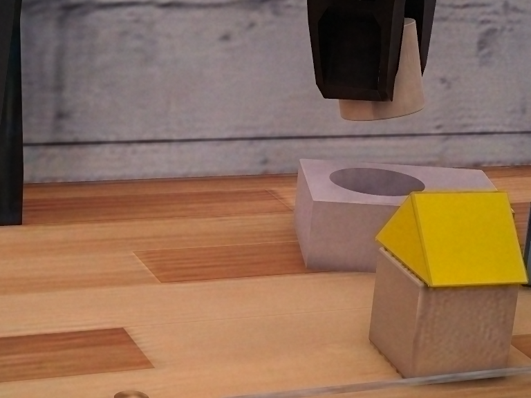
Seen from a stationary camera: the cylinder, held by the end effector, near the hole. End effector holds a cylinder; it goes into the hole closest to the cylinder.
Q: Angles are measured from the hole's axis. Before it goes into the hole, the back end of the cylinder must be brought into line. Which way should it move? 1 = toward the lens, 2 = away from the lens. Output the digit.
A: 1

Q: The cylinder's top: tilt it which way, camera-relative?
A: Toward the camera.

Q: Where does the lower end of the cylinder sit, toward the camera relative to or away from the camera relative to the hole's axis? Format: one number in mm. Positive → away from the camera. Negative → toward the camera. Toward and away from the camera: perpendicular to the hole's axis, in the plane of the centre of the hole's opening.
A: +0.8

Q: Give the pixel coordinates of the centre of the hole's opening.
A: [377, 181]

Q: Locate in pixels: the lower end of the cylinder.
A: [382, 111]

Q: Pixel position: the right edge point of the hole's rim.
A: [425, 186]

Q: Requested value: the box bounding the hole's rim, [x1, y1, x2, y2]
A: [329, 167, 425, 196]

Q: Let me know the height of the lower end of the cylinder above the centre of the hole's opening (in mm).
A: 24.1 mm

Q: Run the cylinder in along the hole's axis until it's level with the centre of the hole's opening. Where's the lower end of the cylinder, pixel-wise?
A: [375, 180]
